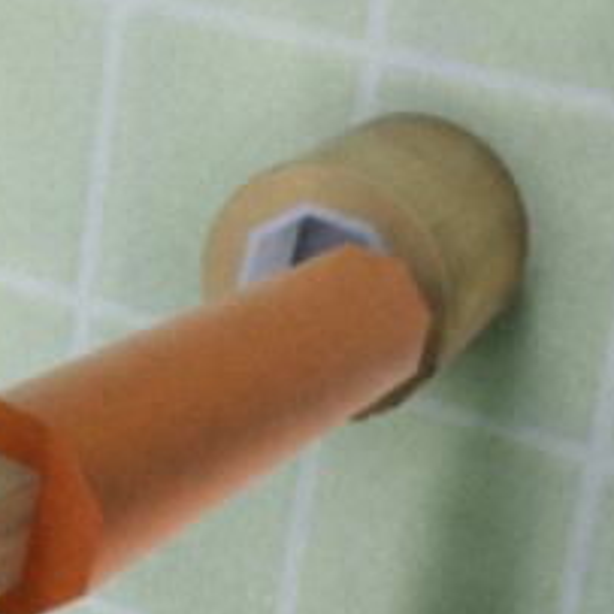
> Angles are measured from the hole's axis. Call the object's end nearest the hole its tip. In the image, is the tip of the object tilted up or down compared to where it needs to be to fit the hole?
down

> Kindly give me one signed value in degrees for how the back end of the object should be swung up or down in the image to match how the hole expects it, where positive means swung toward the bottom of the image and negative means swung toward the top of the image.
+5.0°

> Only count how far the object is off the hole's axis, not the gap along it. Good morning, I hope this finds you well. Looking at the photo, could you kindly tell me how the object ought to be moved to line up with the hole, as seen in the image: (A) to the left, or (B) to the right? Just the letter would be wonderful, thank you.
A

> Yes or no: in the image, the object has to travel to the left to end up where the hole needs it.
Yes

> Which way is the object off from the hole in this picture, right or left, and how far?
Right, 8.5 mm
